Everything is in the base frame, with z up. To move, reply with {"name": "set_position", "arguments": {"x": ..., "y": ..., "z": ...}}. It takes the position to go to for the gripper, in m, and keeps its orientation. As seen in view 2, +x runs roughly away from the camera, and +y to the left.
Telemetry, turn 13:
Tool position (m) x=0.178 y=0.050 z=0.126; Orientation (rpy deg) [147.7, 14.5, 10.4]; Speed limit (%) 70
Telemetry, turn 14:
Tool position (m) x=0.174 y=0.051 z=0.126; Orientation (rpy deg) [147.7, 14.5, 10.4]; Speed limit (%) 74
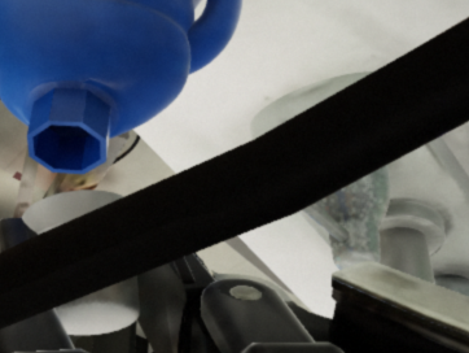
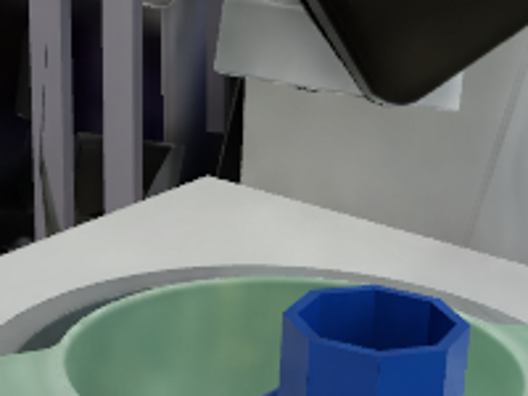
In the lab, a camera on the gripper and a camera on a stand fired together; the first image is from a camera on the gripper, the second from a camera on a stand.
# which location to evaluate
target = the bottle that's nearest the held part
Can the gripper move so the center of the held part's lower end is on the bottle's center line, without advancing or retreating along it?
{"name": "set_position", "arguments": {"x": 0.170, "y": 0.046, "z": 0.126}}
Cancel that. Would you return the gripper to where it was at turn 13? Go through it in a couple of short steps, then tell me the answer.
Now at x=0.174 y=0.051 z=0.126
Move by x=0.004 y=-0.001 z=0.000
x: 0.174 + 0.004 = 0.178
y: 0.051 - 0.001 = 0.050
z: 0.126 + 0.000 = 0.126
Answer: {"name": "set_position", "arguments": {"x": 0.178, "y": 0.050, "z": 0.126}}
